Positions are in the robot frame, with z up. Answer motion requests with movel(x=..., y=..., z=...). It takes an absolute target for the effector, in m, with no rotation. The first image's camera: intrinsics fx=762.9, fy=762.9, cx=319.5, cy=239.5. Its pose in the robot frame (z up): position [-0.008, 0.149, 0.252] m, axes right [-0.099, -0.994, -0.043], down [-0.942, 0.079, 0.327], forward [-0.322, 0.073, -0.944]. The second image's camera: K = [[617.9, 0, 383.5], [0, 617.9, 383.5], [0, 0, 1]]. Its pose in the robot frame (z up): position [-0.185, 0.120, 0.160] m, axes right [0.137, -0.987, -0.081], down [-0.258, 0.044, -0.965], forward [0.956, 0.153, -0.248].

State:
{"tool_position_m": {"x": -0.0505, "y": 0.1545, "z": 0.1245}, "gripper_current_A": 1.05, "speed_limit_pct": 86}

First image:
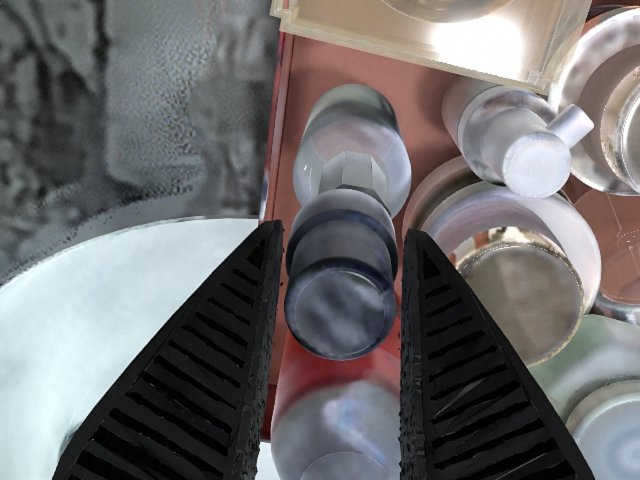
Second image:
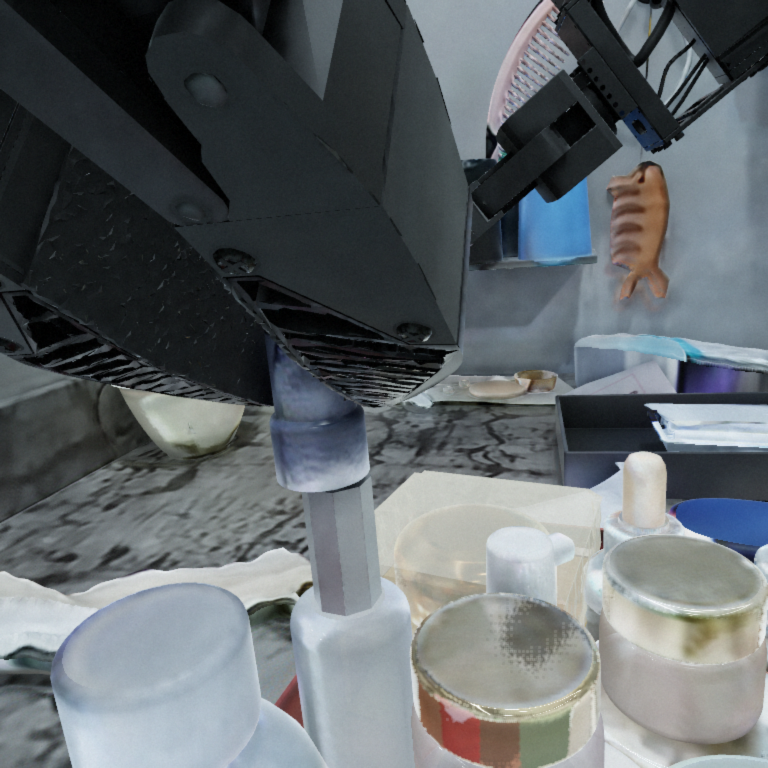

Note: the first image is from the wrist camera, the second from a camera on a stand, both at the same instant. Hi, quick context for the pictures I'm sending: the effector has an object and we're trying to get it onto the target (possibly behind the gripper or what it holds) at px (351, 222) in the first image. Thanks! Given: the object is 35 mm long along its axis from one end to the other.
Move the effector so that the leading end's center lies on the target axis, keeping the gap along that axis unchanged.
movel(x=-0.0480, y=0.1526, z=0.1245)
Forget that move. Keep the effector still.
movel(x=-0.0505, y=0.1545, z=0.1245)
